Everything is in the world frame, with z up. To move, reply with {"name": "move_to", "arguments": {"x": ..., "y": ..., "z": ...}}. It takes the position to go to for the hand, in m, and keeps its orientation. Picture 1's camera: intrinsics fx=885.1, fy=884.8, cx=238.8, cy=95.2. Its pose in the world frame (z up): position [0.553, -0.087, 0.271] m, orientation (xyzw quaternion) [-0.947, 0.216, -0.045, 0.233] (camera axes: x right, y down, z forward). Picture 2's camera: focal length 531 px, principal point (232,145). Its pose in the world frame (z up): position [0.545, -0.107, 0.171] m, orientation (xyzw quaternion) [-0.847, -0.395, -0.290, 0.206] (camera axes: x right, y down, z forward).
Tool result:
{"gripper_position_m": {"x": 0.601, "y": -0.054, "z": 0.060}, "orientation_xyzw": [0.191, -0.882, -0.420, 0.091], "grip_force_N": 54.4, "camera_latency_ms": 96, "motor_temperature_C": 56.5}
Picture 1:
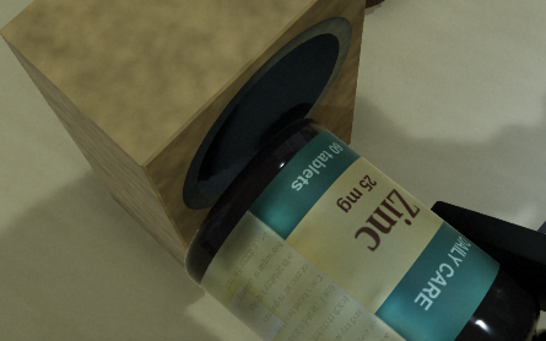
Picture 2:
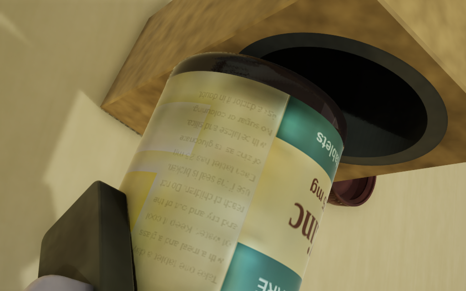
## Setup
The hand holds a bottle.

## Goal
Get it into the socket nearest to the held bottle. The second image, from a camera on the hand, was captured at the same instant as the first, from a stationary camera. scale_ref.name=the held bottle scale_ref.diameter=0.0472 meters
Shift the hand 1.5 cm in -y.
{"name": "move_to", "arguments": {"x": 0.601, "y": -0.069, "z": 0.060}}
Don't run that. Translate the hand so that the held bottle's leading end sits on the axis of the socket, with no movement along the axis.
{"name": "move_to", "arguments": {"x": 0.615, "y": -0.049, "z": 0.070}}
